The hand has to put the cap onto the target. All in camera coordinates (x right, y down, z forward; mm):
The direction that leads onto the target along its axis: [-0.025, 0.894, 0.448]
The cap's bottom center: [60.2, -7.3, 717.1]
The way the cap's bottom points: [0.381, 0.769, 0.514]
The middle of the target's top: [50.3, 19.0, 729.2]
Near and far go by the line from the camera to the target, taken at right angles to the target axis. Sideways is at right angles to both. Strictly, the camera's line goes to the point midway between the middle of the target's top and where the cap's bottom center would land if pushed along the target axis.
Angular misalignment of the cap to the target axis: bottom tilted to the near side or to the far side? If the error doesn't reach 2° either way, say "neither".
far side
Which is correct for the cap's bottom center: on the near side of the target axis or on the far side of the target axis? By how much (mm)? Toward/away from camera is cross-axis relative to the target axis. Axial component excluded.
far side, 1.9 mm
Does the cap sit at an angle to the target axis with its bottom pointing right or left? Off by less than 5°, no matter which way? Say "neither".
right
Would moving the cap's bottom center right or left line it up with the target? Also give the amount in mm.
left, 9.0 mm
